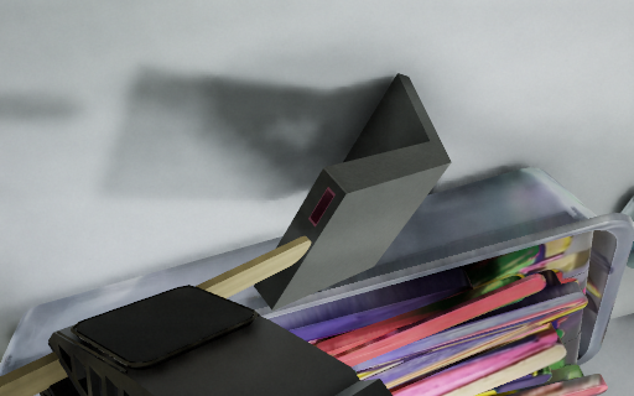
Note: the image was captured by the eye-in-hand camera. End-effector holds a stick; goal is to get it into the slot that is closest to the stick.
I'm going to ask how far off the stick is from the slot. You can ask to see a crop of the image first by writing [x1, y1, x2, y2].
[150, 140, 330, 320]
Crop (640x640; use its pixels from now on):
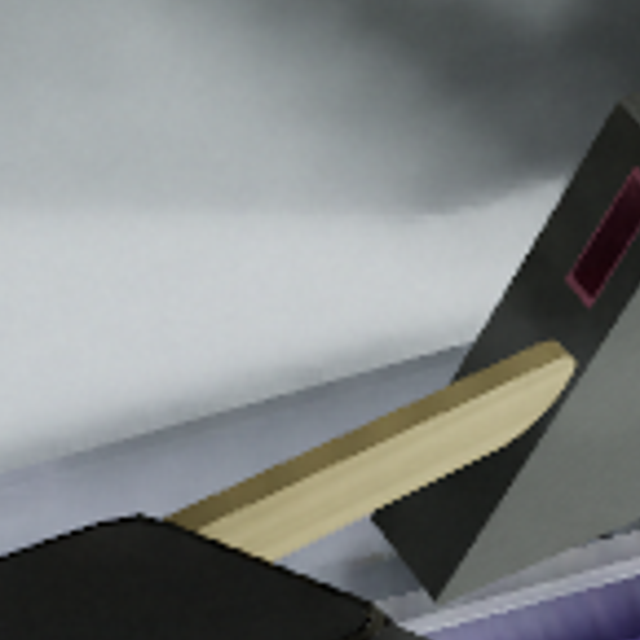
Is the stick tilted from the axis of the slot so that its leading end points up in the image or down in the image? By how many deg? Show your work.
Leading end at (556, 378)
20 mm back along its center line: (353, 476)
If it were straight, that would be at (337, 457)
The difference has a component of 23.1 px down in the image
At about 15.88 px/mm, that's 23.1 / 15.88 = 1.5 mm
Its rear end leans asin(1.5 / 20) = 4° that way, so its leading end points up in the image
Final answer: 4° up
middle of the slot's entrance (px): (612, 238)
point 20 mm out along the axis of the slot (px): (405, 301)
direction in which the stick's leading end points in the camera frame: [0.62, -0.26, 0.74]
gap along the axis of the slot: 8.1 mm
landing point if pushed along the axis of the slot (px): (635, 350)
